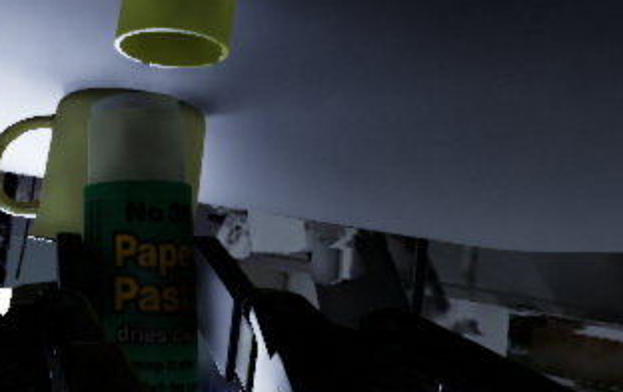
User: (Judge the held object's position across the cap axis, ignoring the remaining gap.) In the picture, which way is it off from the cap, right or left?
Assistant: left
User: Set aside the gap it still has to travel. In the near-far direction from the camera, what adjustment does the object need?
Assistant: Move it nearer the camera.
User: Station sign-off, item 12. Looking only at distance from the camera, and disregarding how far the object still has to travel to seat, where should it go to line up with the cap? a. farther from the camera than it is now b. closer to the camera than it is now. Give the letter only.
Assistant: b
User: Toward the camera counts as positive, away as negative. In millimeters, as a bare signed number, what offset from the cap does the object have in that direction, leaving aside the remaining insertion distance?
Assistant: -8.5
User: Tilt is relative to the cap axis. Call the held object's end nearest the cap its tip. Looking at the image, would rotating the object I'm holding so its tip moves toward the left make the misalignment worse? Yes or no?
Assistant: Yes
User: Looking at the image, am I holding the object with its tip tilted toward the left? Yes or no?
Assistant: Yes
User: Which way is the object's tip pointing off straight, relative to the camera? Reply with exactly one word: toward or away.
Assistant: away
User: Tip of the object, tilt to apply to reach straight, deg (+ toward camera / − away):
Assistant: 2°
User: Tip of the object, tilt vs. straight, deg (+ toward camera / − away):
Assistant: -2°
